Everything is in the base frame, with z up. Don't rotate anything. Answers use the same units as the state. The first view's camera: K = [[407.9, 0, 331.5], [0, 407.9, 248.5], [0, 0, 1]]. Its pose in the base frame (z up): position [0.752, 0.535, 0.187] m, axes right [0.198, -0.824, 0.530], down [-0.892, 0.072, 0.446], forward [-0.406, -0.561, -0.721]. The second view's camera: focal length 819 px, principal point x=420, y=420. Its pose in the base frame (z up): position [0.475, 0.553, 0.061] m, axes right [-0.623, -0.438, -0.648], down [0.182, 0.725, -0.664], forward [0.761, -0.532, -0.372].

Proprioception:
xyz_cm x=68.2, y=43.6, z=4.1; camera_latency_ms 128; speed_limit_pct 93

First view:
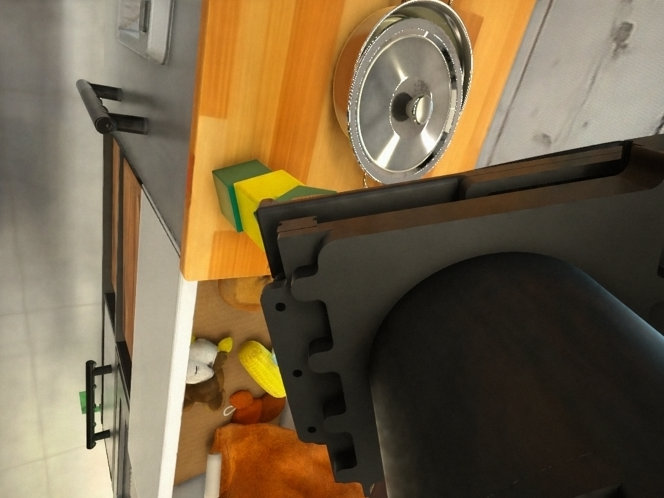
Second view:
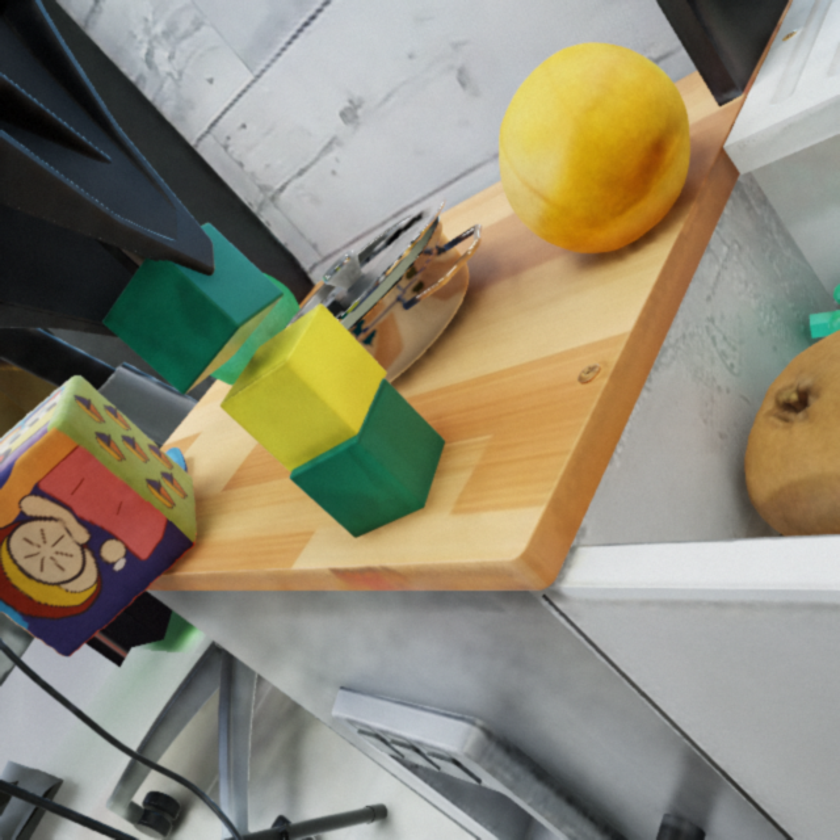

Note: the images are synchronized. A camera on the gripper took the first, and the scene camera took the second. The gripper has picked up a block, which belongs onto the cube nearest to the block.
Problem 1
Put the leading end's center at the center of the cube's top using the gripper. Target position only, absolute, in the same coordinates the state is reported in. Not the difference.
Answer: x=68.0, y=43.2, z=3.2
